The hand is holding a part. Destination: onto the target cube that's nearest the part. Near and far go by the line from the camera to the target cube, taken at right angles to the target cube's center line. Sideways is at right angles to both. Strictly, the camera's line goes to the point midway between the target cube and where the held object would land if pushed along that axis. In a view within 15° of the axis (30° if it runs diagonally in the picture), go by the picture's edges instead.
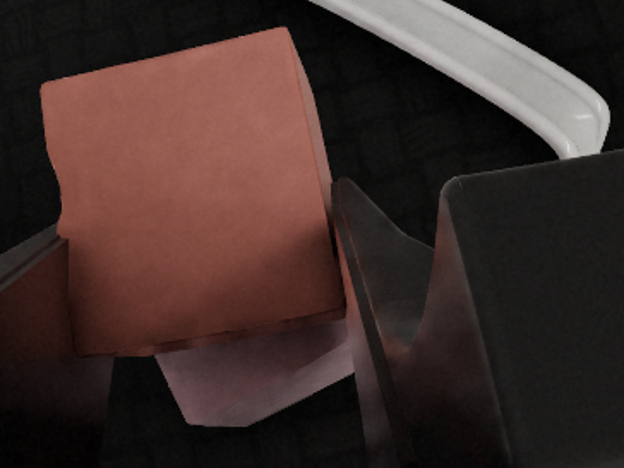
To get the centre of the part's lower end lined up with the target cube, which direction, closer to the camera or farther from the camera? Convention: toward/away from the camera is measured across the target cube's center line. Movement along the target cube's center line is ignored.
Closer
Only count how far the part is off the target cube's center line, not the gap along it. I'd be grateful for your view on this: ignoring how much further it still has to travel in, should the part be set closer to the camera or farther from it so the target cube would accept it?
closer
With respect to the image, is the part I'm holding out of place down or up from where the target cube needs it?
up
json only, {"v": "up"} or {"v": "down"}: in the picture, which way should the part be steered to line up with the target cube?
{"v": "down"}
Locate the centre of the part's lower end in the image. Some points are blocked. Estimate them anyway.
[228, 222]
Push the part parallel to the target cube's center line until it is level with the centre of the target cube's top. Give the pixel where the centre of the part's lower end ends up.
[241, 230]
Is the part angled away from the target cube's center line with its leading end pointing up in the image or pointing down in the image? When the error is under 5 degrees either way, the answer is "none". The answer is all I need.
none
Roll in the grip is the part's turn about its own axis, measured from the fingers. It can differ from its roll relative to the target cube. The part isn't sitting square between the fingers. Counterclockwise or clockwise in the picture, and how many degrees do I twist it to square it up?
Clockwise, 6°
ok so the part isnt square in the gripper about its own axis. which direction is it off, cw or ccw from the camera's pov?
ccw
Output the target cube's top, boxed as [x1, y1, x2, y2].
[101, 143, 381, 429]
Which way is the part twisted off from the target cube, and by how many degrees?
Clockwise, 17°
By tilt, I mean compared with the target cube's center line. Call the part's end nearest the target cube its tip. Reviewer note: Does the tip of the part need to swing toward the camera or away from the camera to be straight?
The tip needs to swing 8° toward the camera.
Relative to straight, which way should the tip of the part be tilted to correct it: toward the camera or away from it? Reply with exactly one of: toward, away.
toward
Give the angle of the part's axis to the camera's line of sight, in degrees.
13
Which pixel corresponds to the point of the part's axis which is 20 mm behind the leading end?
[200, 204]
